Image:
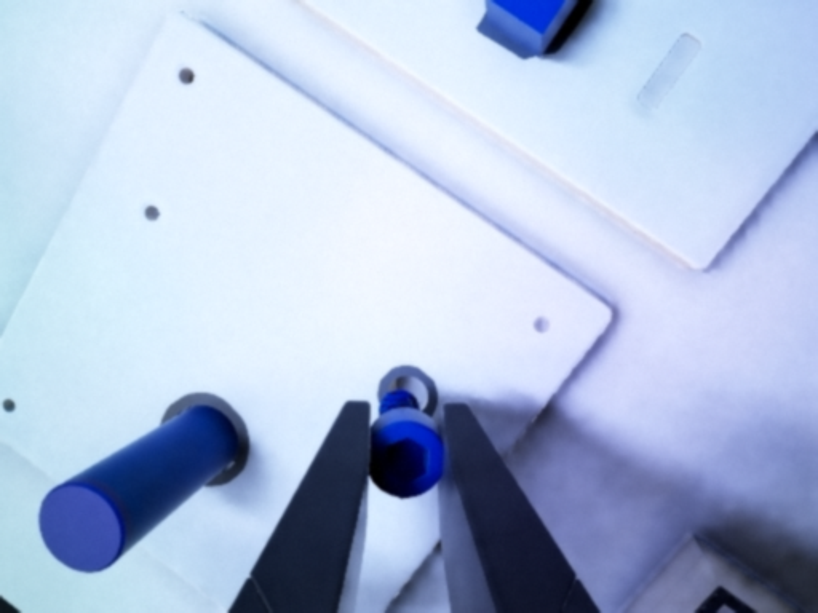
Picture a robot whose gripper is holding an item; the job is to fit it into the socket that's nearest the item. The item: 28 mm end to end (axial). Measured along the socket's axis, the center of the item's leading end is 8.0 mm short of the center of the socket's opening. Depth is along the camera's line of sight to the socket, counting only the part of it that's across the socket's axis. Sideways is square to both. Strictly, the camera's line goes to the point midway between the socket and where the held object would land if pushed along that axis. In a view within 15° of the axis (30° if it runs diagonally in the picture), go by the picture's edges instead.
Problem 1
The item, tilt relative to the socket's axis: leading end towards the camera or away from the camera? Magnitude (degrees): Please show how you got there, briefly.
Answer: Leading end at (399, 408)
20 mm back along its center line: (403, 442)
If it were straight, that would be at (376, 444)
The difference has a component of 15.1 px towards the camera
At about 5.54 px/mm, that's 15.1 / 5.54 = 2.7 mm
Its back end leans asin(2.7 / 20) = 8° that way, so its leading end points away from the camera
Answer: 8° away
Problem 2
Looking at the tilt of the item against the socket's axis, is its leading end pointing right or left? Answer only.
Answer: Left
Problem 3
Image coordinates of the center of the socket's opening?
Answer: (407, 395)
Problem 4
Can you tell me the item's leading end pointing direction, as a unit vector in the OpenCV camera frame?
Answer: [-0.05, -0.12, 0.99]
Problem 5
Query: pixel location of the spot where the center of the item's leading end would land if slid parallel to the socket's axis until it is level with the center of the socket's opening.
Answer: (406, 397)
